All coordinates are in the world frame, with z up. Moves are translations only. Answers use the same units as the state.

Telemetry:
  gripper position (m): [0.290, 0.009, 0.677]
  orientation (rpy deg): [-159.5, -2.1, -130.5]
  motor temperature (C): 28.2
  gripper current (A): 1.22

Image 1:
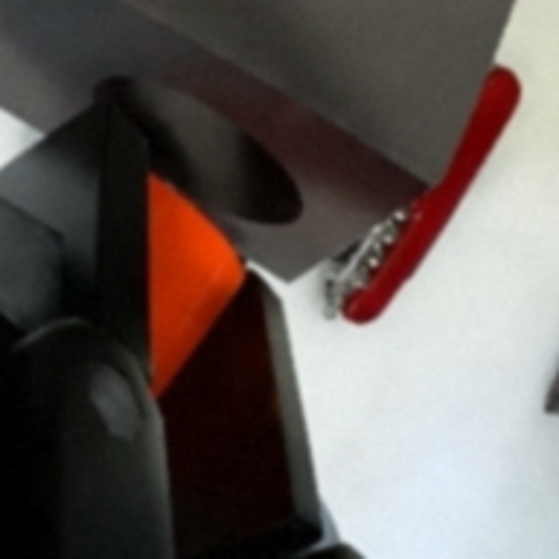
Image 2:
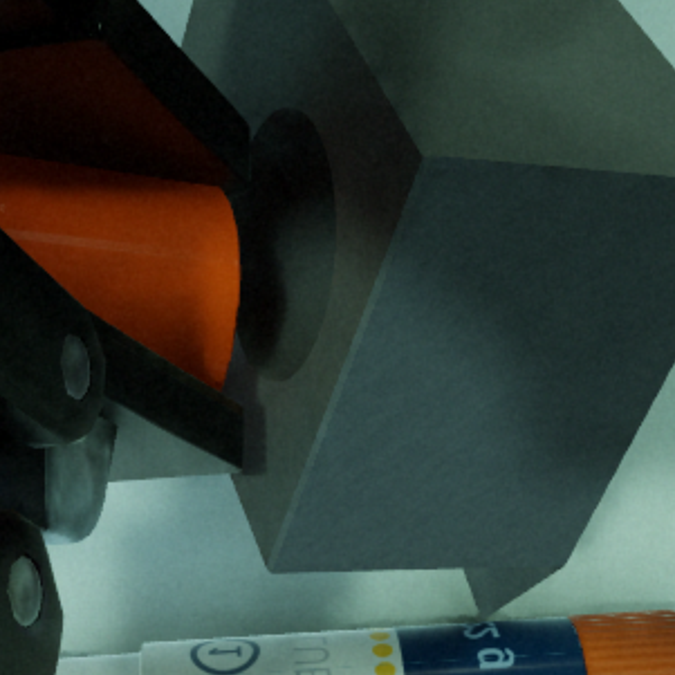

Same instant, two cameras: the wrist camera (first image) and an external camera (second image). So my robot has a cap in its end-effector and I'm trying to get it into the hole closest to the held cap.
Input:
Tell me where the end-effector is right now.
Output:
[0.290, 0.009, 0.677]

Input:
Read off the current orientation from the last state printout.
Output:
[-159.5, -2.1, -130.5]
